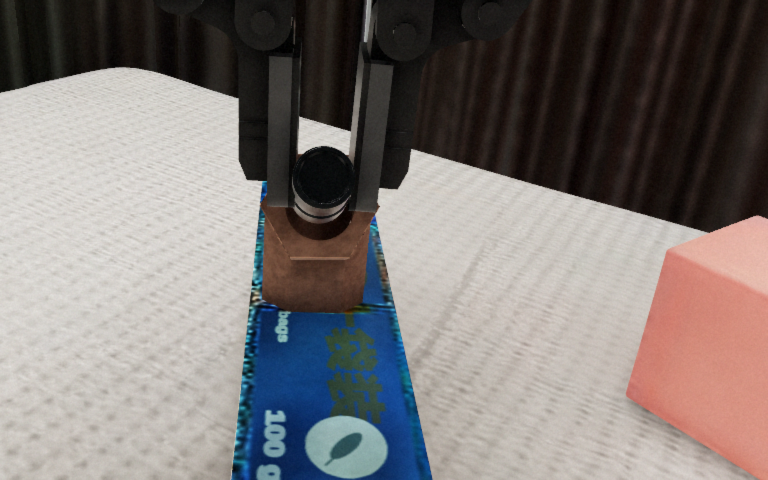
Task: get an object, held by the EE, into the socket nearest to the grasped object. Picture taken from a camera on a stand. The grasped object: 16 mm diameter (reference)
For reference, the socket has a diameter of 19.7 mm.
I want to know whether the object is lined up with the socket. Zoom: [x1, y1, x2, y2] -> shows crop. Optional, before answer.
[220, 100, 390, 270]
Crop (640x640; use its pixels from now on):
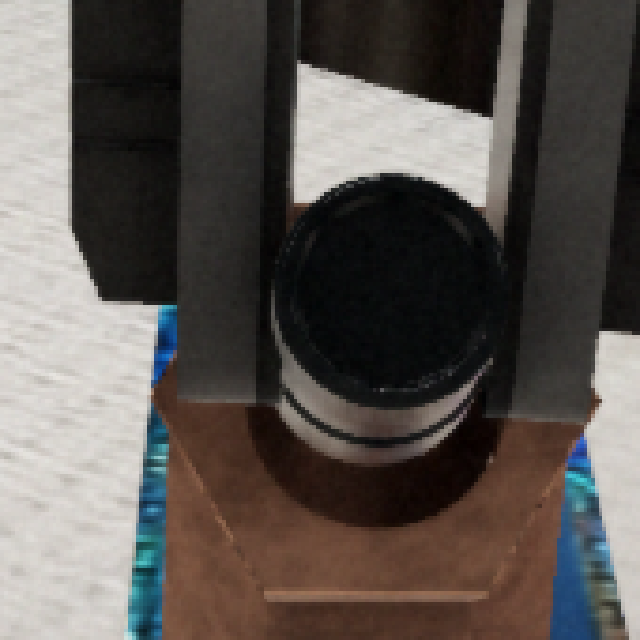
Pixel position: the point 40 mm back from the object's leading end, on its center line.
(389, 297)
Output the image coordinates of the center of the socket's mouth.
(376, 398)
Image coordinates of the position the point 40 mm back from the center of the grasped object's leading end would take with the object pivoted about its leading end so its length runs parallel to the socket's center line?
(382, 290)
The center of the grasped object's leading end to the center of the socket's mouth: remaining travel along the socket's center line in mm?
Hard to tell from nearly end-on: about 0 to 12 mm. A side view would help.
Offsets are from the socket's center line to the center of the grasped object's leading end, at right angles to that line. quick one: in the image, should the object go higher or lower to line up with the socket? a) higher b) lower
b
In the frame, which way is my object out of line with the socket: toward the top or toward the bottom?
top
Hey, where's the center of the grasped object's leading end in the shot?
(372, 357)
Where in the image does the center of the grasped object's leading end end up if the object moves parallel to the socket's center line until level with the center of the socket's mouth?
(370, 364)
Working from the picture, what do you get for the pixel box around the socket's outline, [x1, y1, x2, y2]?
[245, 268, 507, 528]
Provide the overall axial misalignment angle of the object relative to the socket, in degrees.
1°
